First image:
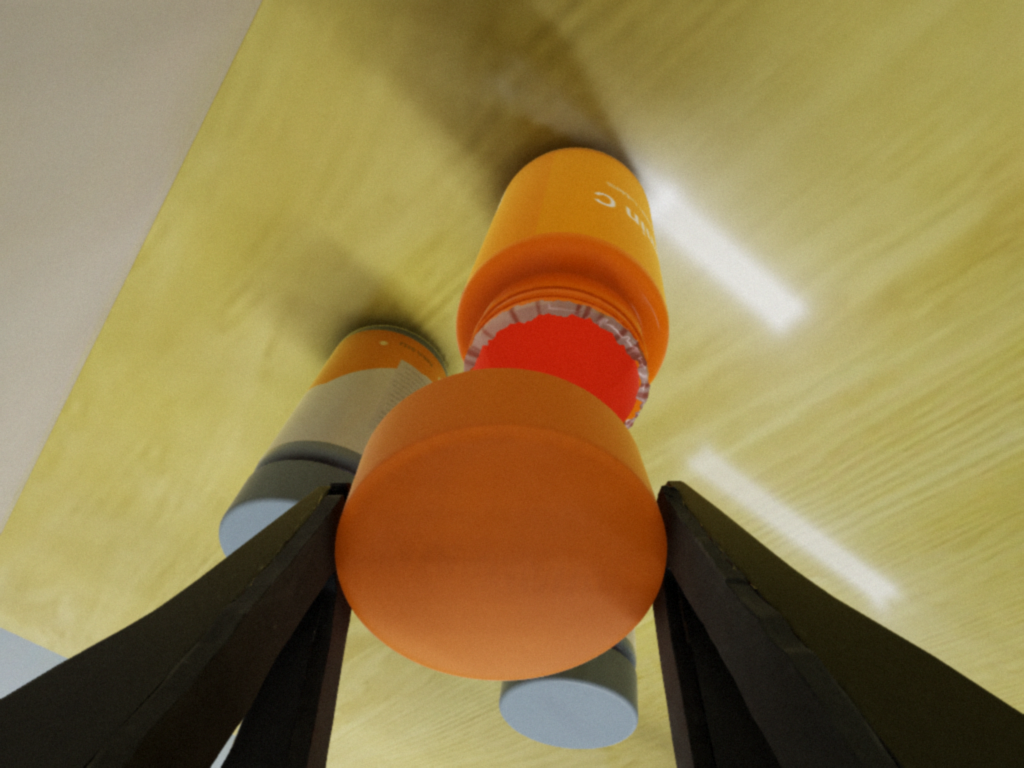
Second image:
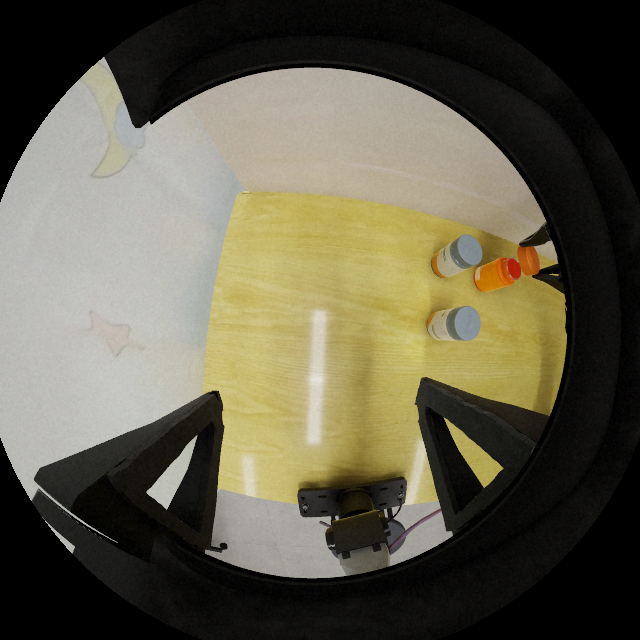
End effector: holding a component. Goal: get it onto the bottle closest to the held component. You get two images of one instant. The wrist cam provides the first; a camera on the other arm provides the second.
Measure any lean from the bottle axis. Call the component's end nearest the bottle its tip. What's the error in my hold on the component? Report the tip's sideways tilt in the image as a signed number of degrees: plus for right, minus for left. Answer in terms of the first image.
-7°
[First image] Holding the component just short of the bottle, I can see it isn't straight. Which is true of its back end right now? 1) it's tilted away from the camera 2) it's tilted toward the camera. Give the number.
2
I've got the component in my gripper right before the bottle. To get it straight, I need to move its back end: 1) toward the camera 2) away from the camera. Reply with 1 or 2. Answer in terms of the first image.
2
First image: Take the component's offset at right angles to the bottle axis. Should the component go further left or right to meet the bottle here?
right
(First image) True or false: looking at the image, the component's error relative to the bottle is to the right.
False
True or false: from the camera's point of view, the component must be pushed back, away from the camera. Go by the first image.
False
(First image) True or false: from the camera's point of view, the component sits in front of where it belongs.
False
